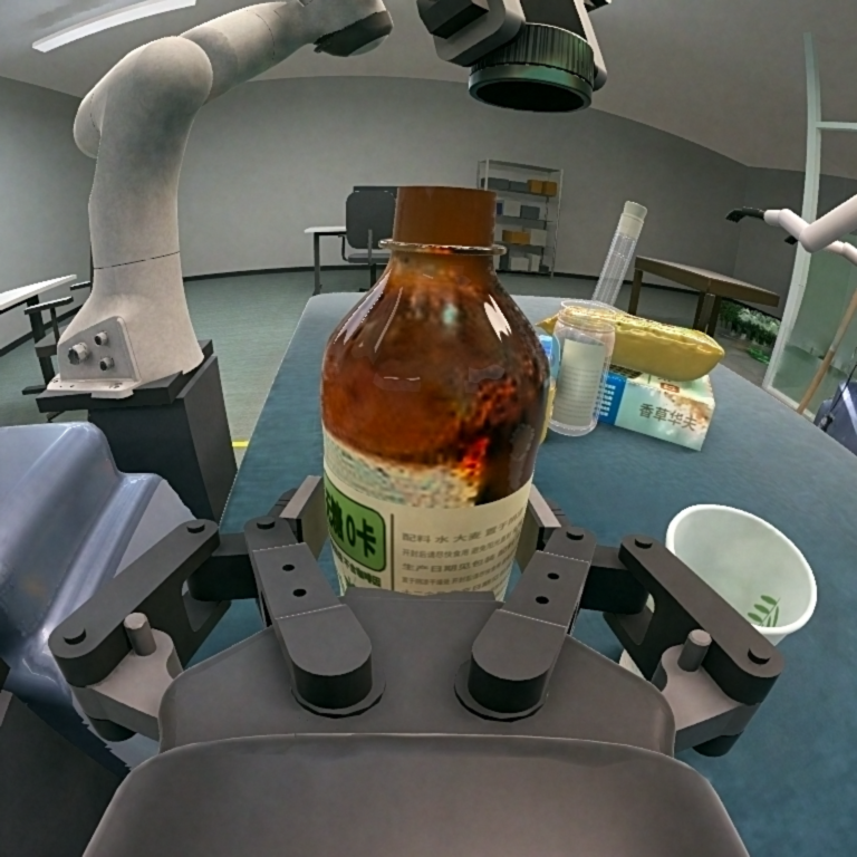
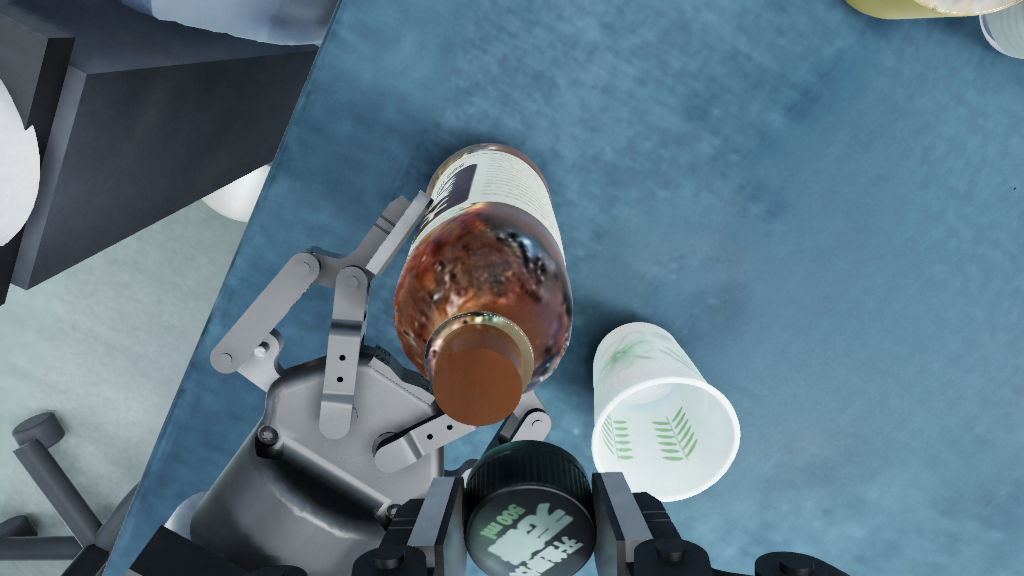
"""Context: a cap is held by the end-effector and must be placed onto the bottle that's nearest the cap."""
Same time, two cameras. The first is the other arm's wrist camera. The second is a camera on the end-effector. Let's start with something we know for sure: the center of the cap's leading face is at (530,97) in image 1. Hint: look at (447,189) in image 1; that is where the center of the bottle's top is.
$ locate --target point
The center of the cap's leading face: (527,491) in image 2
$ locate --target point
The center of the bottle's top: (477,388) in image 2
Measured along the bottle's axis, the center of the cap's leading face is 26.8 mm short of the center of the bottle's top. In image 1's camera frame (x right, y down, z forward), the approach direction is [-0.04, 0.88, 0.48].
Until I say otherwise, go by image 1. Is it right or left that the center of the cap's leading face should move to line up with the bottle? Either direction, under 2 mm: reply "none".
left
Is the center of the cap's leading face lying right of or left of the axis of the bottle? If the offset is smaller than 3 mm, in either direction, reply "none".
right
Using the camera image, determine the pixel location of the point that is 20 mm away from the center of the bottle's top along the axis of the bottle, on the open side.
(451,115)
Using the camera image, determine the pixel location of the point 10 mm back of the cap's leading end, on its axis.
(531,63)
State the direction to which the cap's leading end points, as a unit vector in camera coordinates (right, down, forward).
[-0.05, 0.88, 0.47]
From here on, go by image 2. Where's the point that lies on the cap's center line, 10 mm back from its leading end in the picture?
(528,520)
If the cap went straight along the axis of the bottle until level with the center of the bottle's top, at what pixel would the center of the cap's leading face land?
(527,428)
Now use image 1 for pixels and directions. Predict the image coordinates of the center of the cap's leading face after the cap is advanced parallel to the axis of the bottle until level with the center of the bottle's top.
(524,195)
